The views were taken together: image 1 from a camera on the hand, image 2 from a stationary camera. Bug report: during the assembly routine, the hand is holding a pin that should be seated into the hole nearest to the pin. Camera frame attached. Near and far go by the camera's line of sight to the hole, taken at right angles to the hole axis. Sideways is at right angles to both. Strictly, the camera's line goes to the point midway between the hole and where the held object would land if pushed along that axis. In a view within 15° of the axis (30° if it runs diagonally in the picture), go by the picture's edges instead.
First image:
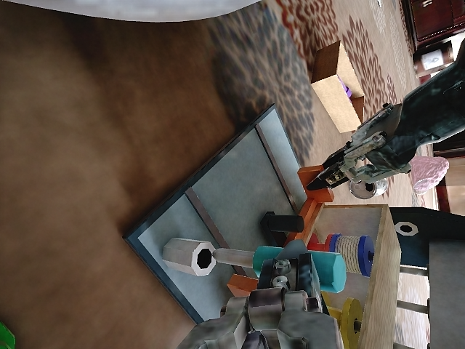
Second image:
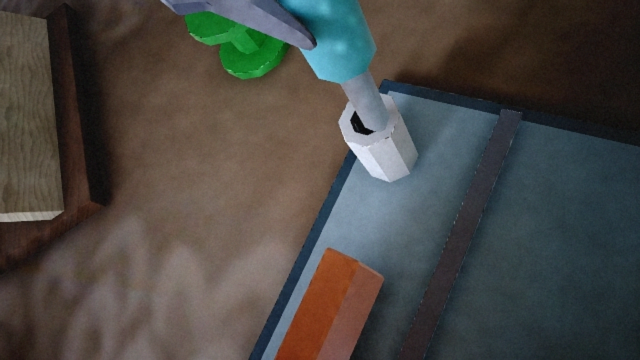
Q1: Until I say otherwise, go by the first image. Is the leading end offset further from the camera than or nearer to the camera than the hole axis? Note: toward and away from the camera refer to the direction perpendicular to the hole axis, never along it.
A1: further
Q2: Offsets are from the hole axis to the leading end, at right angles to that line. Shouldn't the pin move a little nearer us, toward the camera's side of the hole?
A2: Yes
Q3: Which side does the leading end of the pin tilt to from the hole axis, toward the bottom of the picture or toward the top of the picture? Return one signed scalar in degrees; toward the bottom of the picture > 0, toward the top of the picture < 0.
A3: 1.1
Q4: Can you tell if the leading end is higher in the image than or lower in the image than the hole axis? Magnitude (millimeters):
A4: 4.0 mm higher
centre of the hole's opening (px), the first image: (204, 258)
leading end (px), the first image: (214, 254)
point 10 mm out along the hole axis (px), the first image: (214, 260)
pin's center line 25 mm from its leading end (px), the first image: (241, 258)
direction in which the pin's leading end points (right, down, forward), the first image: [-0.73, 0.12, 0.67]
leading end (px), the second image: (379, 125)
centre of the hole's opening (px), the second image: (368, 118)
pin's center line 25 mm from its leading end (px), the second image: (360, 87)
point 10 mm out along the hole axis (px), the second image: (360, 104)
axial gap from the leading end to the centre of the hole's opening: 2.7 mm
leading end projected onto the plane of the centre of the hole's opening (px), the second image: (381, 129)
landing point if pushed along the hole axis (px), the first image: (212, 253)
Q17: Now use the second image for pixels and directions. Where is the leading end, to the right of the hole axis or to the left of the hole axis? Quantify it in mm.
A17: 2.2 mm right
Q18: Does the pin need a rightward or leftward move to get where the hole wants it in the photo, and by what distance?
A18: Leftward, 2.2 mm
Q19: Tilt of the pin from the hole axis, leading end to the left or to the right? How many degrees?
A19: 1.0° left
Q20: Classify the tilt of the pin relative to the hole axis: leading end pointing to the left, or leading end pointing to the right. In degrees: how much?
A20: 1.0° left
